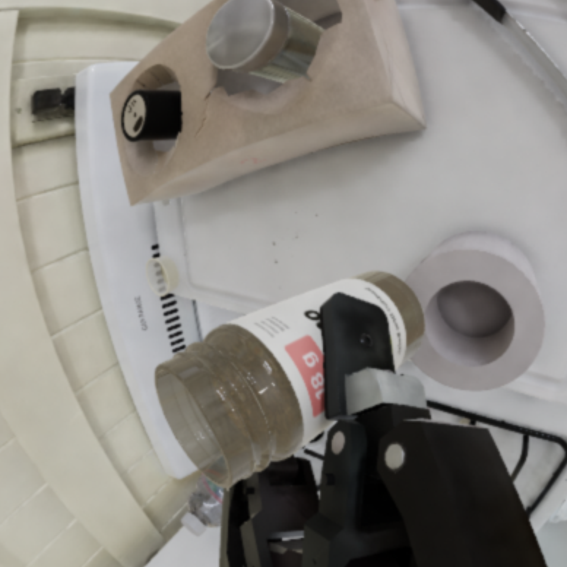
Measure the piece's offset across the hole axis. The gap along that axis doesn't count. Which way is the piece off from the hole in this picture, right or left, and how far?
Left, 39.0 mm

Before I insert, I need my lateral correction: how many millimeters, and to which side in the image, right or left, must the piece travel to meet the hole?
39.0 mm, right

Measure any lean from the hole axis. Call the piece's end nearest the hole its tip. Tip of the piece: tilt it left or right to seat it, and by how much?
Left by 11.7°
